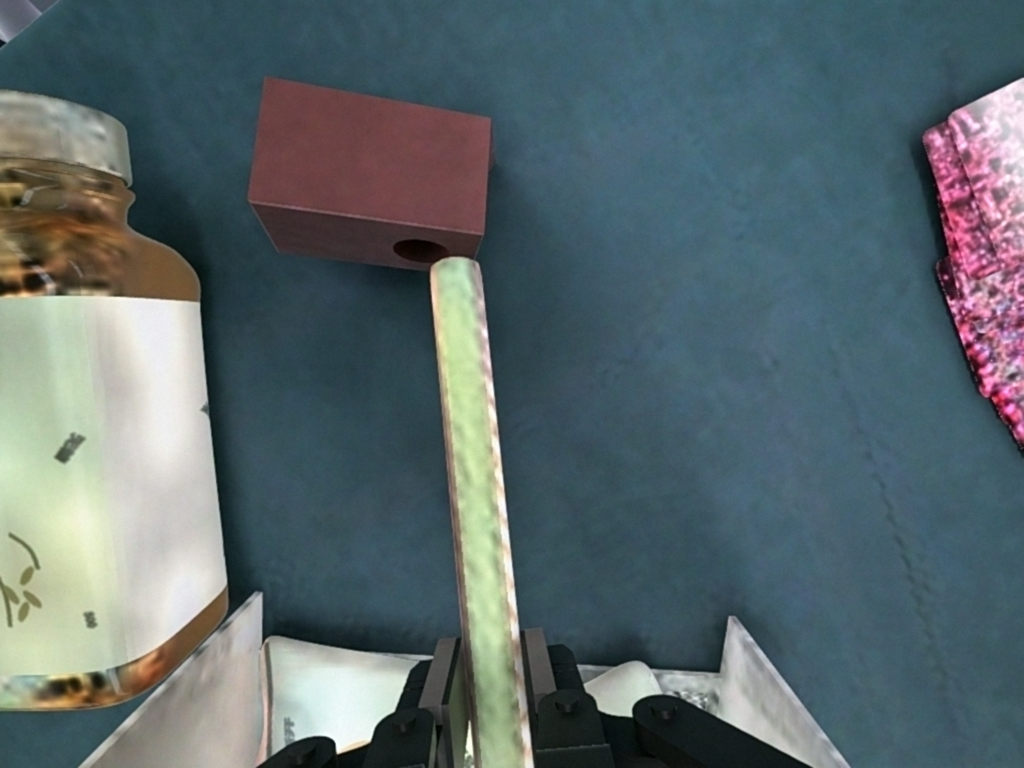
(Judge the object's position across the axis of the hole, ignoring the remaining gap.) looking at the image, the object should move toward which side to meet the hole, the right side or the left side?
the left side

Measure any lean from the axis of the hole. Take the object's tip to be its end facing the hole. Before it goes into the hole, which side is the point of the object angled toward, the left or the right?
It's angled toward the left.

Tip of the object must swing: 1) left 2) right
2

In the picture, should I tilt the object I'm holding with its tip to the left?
No

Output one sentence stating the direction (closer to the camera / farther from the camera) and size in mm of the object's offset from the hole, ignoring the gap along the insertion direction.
The object is 3.0 mm closer to the camera.

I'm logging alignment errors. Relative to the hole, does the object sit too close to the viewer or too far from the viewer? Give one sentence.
It sits too close to the viewer.

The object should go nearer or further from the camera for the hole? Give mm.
Further, 3.0 mm.

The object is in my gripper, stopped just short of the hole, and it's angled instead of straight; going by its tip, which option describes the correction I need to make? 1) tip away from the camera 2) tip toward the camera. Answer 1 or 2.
1

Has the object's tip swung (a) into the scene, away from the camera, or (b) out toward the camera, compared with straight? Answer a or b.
b

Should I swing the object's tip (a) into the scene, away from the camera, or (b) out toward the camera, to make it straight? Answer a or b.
a
